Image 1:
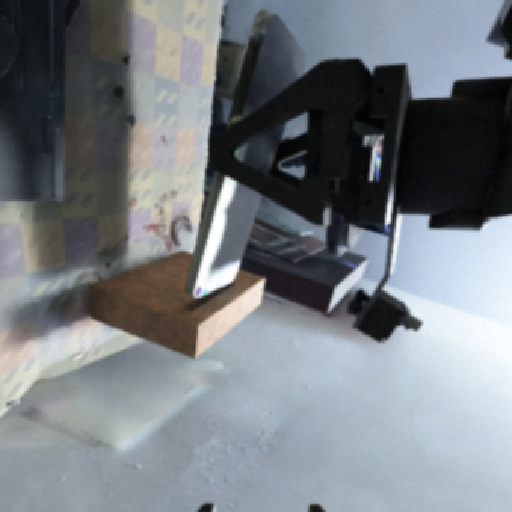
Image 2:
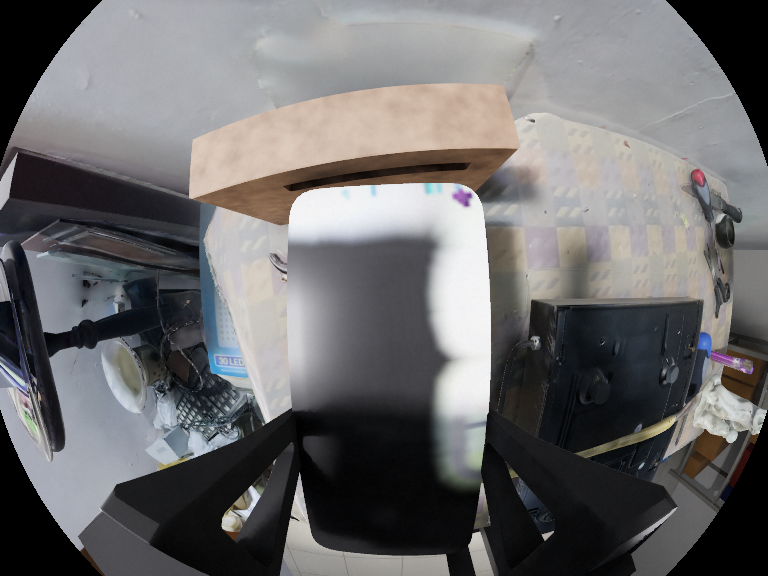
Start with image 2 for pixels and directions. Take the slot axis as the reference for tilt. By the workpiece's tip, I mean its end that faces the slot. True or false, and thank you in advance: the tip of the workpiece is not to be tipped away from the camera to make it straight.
True
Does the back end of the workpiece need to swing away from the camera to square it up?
Yes
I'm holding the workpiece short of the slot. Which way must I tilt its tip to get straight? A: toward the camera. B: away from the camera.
A
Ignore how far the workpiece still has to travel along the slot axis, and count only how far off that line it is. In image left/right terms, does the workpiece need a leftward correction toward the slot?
Yes
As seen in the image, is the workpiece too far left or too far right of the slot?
Too far right
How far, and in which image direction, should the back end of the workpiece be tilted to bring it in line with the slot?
5° to the right
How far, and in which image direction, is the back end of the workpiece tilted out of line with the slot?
5° to the left
